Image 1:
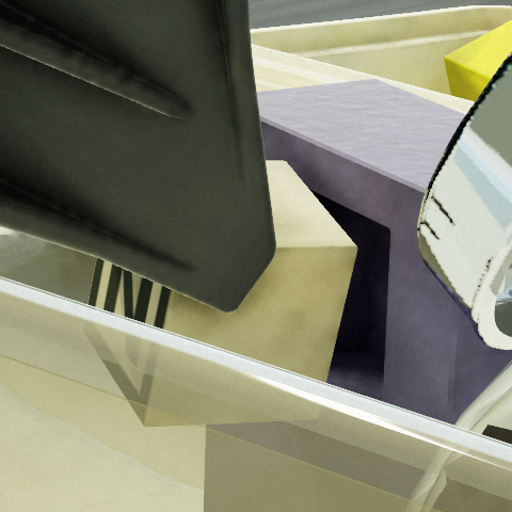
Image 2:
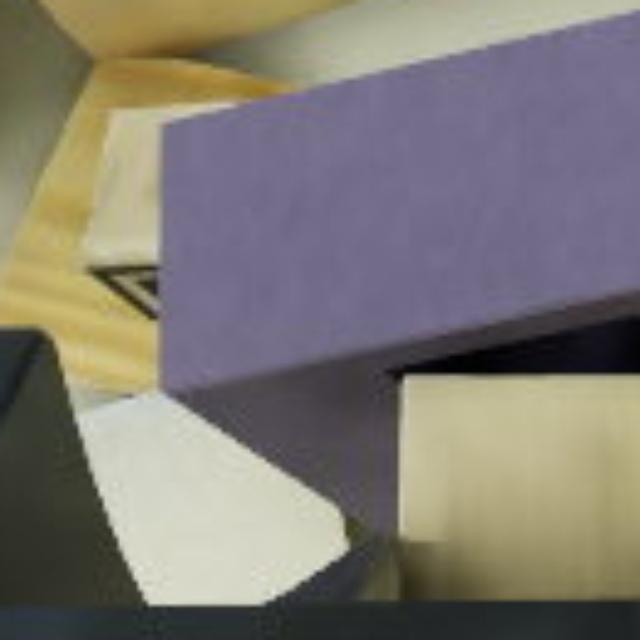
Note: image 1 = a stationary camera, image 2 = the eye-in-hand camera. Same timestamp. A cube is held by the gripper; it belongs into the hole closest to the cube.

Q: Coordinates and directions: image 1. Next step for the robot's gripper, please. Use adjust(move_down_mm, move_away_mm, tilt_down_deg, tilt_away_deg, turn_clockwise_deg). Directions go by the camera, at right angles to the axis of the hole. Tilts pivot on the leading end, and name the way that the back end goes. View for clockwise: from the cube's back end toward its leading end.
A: adjust(2.3, -0.5, 7, -5, -12)

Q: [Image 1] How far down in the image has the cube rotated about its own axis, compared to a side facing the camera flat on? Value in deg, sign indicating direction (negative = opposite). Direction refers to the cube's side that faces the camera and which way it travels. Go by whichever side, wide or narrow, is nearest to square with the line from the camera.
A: 29
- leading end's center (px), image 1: (302,288)
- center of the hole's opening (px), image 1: (333,298)
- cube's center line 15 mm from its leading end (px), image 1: (215,290)
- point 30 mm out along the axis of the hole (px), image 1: (168,325)
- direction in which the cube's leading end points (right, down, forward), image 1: [0.88, 0.00, 0.47]
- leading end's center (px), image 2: (530,420)
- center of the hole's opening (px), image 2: (536,378)
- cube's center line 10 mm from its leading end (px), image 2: (533,513)
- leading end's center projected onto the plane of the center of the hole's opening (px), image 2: (523,376)
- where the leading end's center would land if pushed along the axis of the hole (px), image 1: (329,284)

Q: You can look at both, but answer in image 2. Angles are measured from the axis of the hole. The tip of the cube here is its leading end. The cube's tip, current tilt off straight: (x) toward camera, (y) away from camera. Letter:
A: y

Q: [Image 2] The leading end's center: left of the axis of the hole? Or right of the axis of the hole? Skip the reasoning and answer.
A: left

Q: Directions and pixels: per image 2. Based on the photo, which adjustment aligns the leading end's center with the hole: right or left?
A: right

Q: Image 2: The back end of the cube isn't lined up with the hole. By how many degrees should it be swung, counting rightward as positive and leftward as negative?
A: +8°

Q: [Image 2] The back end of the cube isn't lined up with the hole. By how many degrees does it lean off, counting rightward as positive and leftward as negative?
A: -8°
